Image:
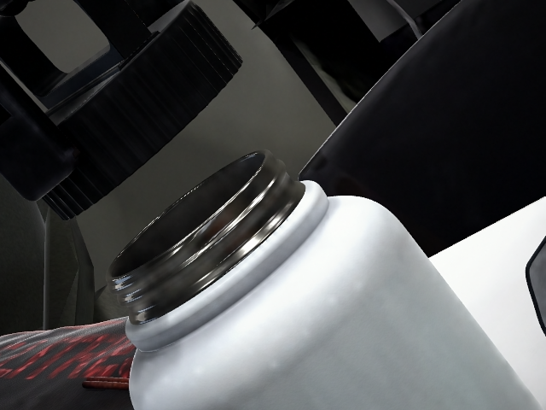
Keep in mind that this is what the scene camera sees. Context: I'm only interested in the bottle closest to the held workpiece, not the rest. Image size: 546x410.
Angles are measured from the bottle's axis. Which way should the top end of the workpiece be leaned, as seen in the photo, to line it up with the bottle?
Right
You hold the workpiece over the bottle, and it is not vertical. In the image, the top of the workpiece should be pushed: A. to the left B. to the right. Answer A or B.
B
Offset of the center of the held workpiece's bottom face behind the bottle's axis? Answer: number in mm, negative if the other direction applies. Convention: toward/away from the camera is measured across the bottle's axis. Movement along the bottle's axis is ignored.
21.6
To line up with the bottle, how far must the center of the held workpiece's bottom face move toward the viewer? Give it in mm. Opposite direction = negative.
21.6
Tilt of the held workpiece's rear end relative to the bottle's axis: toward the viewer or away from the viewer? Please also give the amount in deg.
1.5° away
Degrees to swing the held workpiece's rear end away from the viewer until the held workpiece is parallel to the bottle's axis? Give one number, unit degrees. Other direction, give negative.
-1.5
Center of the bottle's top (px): (186, 213)
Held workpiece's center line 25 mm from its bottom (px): (94, 74)
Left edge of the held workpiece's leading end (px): (63, 221)
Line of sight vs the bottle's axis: 80.7°
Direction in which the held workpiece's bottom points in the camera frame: [0.66, 0.73, 0.16]
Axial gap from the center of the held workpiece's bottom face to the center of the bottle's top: 18.7 mm
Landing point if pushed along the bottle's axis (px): (193, 191)
